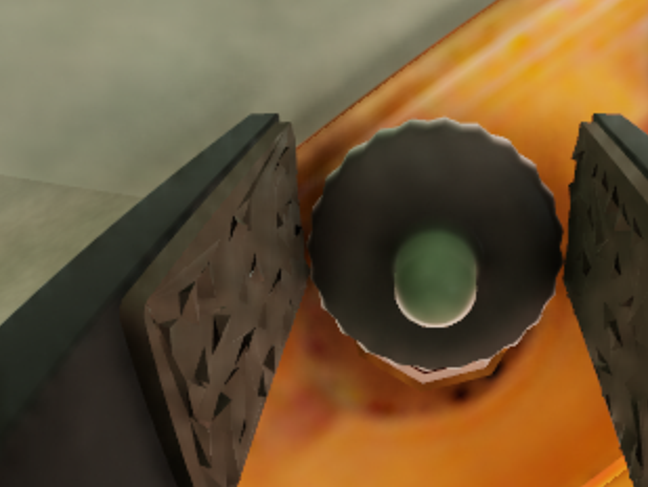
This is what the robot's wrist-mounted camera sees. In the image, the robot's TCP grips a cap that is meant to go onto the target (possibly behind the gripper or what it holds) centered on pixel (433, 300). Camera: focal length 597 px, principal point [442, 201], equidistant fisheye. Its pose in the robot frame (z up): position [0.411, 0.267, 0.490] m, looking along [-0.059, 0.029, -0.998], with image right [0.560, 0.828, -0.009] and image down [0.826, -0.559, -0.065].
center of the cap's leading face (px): [435, 238]
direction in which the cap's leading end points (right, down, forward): [-0.01, -0.20, 0.98]
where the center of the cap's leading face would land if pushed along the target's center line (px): [436, 238]
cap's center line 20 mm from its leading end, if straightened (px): [431, 237]
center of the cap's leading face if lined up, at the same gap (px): [432, 305]

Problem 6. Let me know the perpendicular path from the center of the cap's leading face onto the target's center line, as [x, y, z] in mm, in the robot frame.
[7.9, -5.9, 0.0]

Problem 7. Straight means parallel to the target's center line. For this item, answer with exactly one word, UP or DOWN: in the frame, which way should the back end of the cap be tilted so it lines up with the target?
UP

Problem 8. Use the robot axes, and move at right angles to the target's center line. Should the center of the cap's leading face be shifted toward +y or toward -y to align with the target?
-y

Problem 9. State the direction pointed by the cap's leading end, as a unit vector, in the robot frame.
[-0.23, 0.13, -0.96]

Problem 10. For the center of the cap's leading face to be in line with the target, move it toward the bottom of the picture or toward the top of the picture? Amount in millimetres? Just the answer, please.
down, 10 mm
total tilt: 15.6°
